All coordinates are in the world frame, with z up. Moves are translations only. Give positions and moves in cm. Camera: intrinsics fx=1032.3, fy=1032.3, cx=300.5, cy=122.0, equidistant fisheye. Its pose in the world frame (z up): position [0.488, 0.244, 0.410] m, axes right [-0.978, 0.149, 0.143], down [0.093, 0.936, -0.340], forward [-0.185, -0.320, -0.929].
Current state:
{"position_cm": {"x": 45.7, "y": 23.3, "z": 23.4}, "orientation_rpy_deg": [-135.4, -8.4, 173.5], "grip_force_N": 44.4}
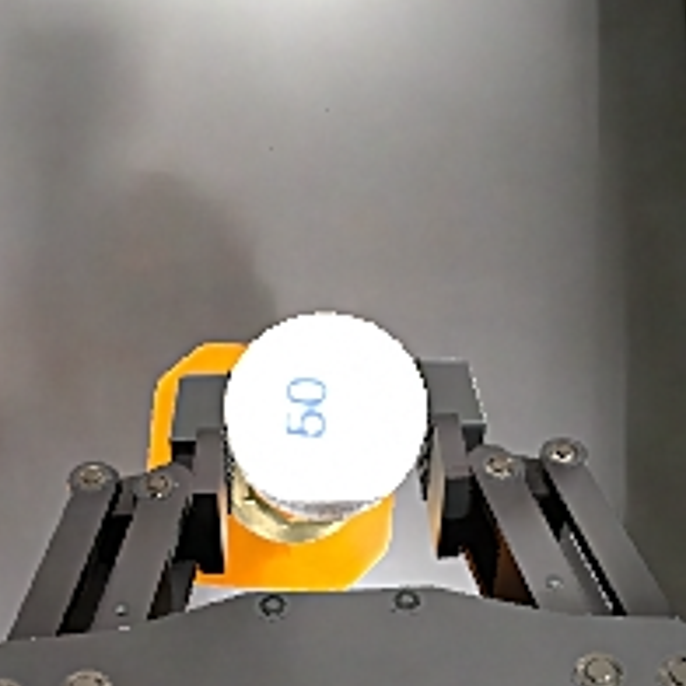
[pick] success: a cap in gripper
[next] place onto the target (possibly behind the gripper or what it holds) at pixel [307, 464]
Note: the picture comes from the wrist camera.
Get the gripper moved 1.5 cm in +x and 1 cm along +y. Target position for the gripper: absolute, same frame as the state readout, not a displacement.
{"x": 47.2, "y": 24.3, "z": 23.4}
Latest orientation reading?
[-135.4, -8.4, 173.5]
